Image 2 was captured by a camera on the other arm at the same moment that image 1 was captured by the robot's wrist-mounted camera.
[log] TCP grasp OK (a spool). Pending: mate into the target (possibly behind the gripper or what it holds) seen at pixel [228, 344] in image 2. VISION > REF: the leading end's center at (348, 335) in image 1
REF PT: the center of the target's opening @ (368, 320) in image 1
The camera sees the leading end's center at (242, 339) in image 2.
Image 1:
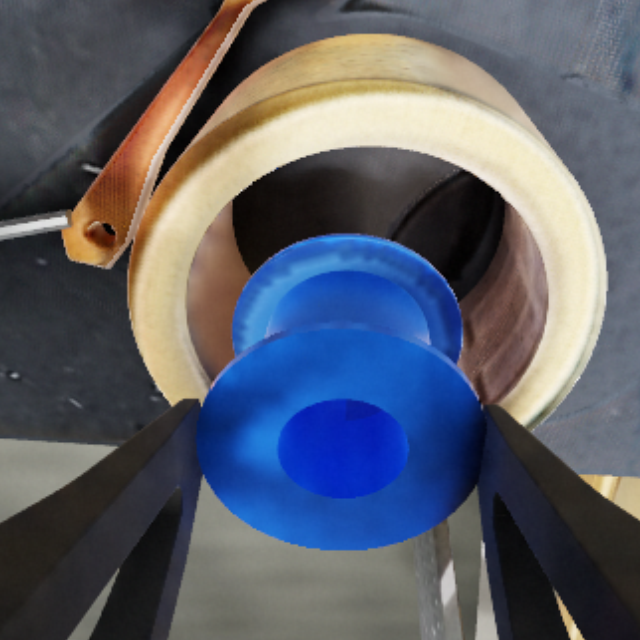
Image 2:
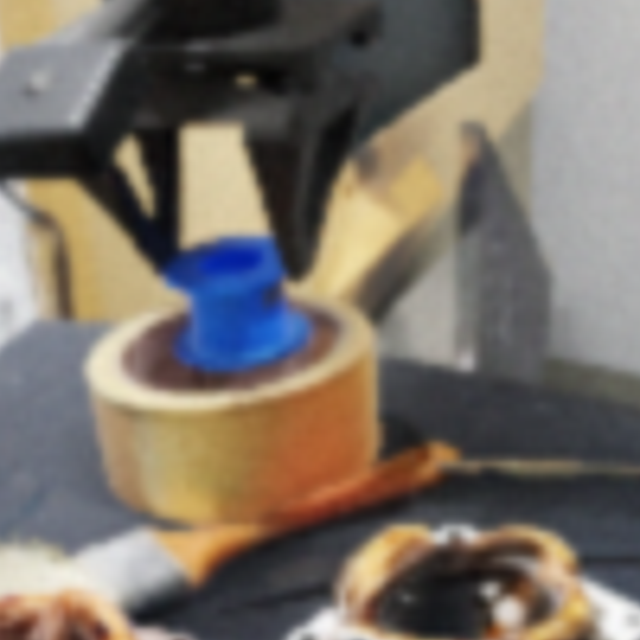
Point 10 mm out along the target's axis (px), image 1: (368, 348)
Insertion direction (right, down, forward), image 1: [0.00, -0.45, 0.89]
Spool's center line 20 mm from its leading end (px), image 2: (236, 293)
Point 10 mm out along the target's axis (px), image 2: (225, 321)
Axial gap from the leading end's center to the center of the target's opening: 1.0 mm
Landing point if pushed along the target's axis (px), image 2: (243, 341)
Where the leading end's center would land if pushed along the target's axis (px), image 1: (348, 333)

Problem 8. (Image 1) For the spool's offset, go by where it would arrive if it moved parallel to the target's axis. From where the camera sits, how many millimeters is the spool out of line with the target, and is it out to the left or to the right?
4.3 mm, to the left

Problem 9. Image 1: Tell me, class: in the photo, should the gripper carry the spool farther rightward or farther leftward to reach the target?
It should carry it farther rightward.
